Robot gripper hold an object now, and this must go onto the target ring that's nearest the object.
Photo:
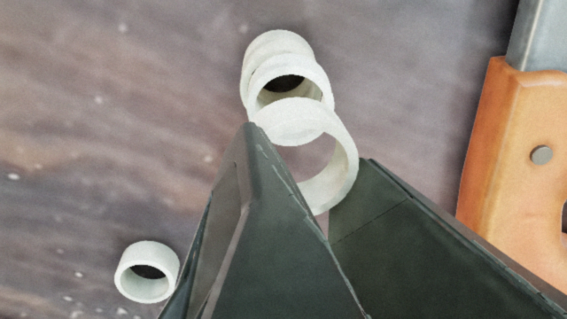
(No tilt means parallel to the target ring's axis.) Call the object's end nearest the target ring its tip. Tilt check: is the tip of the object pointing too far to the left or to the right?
left

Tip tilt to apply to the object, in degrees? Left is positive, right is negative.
-8°

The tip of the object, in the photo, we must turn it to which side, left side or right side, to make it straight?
right

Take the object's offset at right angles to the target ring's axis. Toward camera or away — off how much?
2.0 mm toward the camera.

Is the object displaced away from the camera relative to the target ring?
No

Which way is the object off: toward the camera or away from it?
Toward the camera, 2.0 mm.
